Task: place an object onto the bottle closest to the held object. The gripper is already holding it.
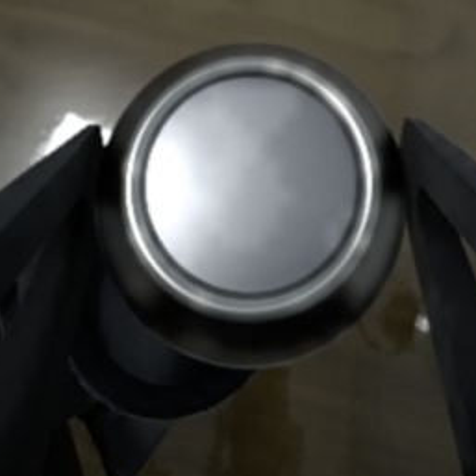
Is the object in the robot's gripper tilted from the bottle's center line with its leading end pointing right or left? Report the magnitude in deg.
0 degrees
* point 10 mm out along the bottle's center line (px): (165, 275)
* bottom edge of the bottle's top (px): (161, 423)

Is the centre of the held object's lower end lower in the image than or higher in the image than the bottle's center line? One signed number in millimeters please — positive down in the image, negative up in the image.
-17.2

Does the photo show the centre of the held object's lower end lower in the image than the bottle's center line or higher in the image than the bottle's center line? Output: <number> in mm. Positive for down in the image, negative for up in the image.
-17.2
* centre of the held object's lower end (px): (251, 187)

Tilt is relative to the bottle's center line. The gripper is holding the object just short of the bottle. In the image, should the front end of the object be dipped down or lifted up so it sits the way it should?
up

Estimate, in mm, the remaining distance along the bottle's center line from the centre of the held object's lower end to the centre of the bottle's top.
Hard to tell from nearly end-on: probably 27 to 43 mm. A side view would help.

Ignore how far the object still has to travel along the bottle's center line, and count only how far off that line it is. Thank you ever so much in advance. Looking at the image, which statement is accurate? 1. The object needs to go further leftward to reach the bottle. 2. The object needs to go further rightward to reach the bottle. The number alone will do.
1

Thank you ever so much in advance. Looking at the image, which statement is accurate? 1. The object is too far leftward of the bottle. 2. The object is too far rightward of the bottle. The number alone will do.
2
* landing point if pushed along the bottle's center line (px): (253, 202)
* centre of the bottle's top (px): (171, 275)
